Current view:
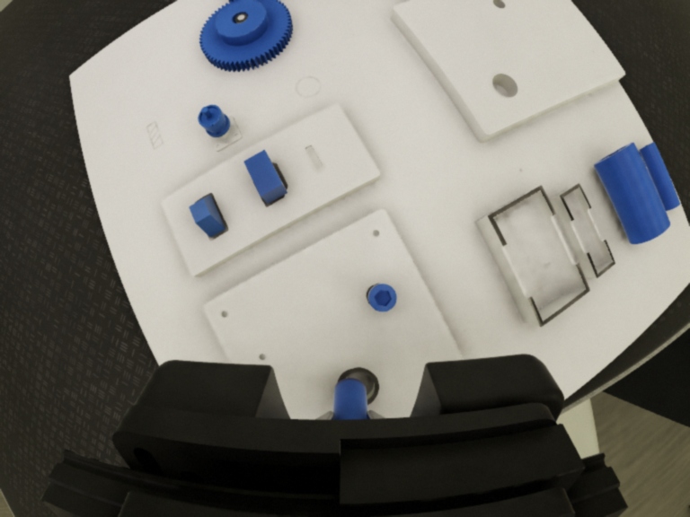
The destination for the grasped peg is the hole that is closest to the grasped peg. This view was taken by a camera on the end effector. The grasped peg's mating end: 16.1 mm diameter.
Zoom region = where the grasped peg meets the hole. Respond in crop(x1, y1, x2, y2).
crop(310, 340, 410, 440)
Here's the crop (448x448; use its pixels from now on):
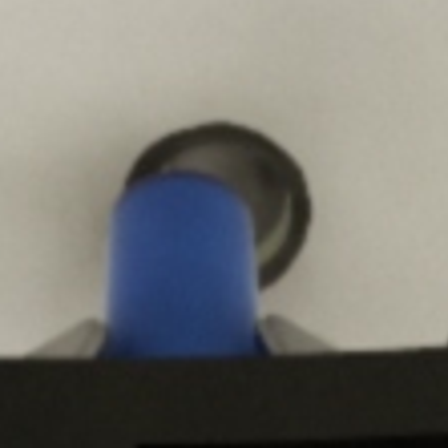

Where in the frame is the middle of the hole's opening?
[217, 213]

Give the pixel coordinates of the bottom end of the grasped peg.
[179, 225]

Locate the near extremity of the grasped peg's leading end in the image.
[177, 166]

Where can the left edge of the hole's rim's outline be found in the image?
[142, 216]

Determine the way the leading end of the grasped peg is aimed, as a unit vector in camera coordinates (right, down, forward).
[0.01, -0.26, 0.97]

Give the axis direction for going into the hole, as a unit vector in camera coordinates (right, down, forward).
[0.01, 0.06, 1.00]

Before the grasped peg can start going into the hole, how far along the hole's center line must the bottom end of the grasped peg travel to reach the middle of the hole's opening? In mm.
5.7 mm

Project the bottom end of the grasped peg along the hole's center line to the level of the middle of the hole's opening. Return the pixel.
[179, 210]

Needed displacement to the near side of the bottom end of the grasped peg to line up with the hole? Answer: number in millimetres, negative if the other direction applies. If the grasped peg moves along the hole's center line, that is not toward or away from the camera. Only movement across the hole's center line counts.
-0.6

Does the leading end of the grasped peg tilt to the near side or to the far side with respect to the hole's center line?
Near side

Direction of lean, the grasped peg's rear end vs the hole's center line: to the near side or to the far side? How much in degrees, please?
Far side, 18.7°
